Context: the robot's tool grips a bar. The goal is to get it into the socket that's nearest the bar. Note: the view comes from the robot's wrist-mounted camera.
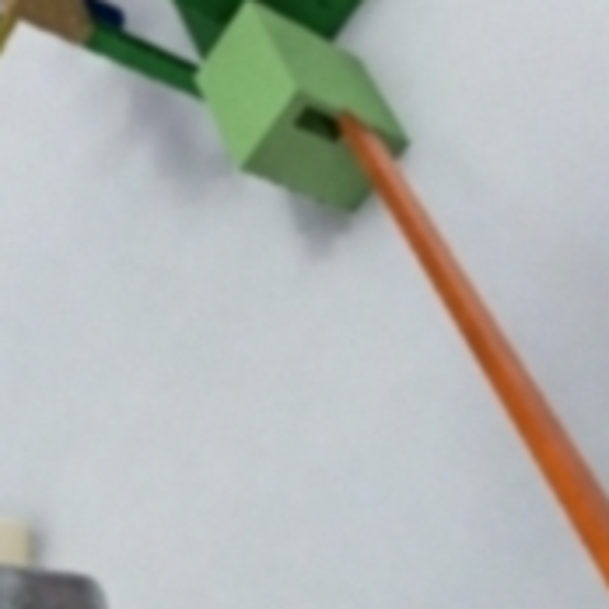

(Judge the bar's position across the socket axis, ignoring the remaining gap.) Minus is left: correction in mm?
-10.2 mm

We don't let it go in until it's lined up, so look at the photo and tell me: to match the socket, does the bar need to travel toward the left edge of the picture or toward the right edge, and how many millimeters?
Toward the left edge, 10.2 mm

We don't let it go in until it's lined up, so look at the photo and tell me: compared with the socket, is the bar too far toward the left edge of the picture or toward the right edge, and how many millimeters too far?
Toward the right edge, 10.2 mm

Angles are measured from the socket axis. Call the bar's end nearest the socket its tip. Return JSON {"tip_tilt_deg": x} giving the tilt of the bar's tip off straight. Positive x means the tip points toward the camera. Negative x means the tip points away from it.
{"tip_tilt_deg": -14}
